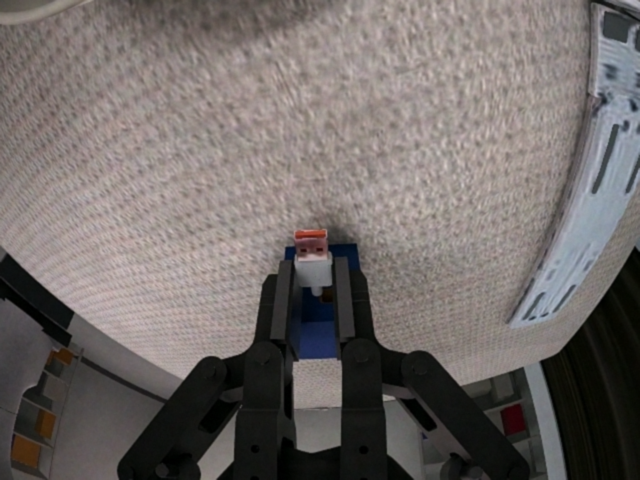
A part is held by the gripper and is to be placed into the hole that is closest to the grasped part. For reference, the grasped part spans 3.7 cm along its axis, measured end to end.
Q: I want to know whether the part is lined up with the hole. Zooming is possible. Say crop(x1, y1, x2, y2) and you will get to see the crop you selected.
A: crop(260, 220, 370, 330)
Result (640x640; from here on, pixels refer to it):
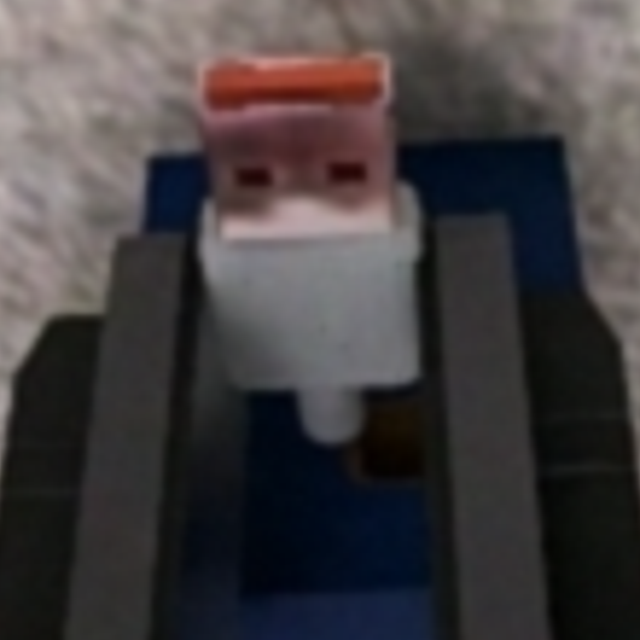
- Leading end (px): (333, 419)
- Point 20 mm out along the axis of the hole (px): (449, 287)
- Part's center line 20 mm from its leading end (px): (313, 257)
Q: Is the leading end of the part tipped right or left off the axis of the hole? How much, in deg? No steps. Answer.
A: 1° right
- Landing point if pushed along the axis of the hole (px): (338, 464)
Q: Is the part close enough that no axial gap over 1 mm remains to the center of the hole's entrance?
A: No
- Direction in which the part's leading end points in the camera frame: [0.06, 0.70, 0.71]
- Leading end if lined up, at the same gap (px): (450, 393)
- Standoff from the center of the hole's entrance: 7 mm
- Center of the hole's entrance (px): (450, 439)
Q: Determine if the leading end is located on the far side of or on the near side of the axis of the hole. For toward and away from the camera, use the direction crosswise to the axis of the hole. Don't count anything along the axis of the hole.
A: Near side
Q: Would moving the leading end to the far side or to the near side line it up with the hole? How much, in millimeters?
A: 2 mm to the far side
